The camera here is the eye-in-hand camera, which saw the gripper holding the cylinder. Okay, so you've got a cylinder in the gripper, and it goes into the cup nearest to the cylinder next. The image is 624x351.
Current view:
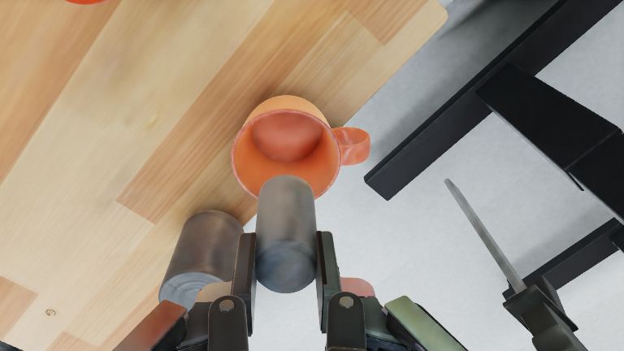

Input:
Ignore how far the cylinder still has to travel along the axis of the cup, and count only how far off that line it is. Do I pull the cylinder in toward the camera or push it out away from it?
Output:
Pull it in toward the camera, 12.4 mm.
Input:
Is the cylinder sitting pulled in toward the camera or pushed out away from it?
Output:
Pushed out away from the camera, 12.4 mm.
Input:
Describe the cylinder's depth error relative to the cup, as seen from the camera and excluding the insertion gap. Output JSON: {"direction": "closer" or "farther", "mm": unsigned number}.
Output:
{"direction": "farther", "mm": 12.4}
